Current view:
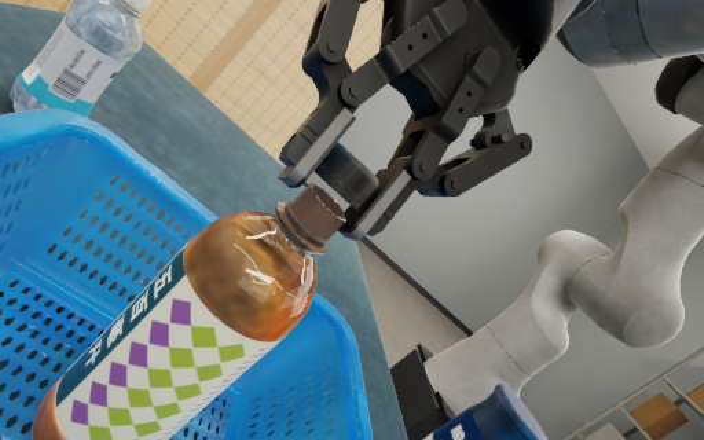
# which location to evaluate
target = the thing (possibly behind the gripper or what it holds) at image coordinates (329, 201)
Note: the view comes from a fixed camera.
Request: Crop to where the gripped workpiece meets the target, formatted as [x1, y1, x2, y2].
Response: [270, 140, 410, 280]
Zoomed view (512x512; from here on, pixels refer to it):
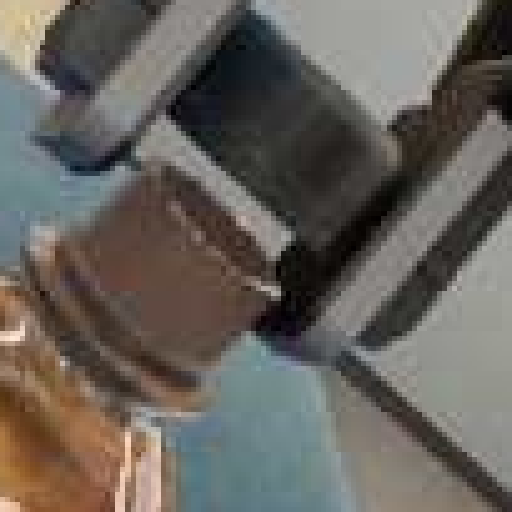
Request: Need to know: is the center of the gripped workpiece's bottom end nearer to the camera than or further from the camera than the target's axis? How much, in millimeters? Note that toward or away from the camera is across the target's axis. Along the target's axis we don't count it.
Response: Can't tell exactly from this view: probably between 5.0 mm nearer and 7.0 mm further. A closer look or another angle would help.
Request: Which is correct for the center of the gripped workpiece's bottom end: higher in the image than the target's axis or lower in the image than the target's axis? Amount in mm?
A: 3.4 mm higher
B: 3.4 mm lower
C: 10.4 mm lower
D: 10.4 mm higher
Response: A
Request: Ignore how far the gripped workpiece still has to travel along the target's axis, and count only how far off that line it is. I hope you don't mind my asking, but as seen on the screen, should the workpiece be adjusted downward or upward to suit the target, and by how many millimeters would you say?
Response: Downward, 3.4 mm
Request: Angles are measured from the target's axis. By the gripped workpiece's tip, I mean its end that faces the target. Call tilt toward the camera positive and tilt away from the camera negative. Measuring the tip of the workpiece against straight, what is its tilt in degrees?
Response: +11°
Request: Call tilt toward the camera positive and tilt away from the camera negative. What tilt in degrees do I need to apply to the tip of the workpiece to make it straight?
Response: -11°
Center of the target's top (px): (217, 225)
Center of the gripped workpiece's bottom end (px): (230, 175)
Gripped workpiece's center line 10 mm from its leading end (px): (284, 115)
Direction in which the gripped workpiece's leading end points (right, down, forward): [-0.68, 0.74, 0.02]
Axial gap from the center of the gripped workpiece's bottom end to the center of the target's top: 5.8 mm
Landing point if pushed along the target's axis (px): (197, 207)
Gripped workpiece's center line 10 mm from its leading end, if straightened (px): (287, 119)
